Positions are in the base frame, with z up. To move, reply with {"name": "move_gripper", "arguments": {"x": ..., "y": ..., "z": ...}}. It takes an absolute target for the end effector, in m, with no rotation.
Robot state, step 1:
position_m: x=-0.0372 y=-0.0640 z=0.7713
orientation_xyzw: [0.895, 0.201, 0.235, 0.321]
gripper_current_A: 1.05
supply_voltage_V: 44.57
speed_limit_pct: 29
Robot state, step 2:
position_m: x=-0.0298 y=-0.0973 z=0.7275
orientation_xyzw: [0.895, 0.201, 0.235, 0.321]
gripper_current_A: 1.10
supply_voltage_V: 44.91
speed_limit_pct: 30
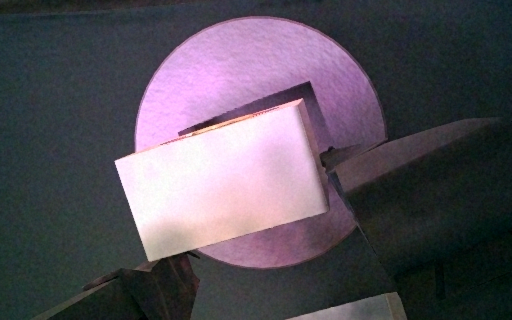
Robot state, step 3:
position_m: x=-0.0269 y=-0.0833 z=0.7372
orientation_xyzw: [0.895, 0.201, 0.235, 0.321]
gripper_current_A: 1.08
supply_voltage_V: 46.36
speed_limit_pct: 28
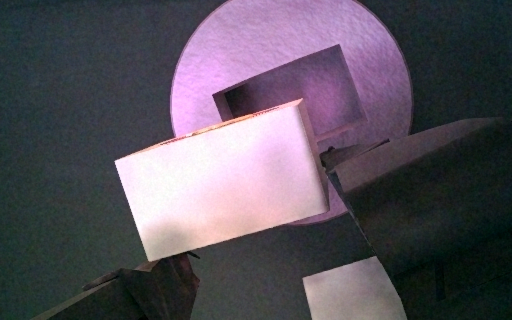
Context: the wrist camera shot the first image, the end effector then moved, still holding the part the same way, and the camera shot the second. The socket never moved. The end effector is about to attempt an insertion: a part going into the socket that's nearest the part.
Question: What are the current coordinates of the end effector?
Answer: x=-0.0269 y=-0.0833 z=0.7372

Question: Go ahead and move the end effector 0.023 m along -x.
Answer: {"name": "move_gripper", "arguments": {"x": -0.0499, "y": -0.0833, "z": 0.7372}}

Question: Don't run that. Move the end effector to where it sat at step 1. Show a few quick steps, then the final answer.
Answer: Now at x=-0.0269 y=-0.0833 z=0.7372
Move by x=-0.0103 y=0.0193 z=0.0341
x: -0.0269 - 0.0103 = -0.0372
y: -0.0833 + 0.0193 = -0.0640
z: 0.7372 + 0.0341 = 0.7713
Answer: {"name": "move_gripper", "arguments": {"x": -0.0372, "y": -0.0640, "z": 0.7713}}
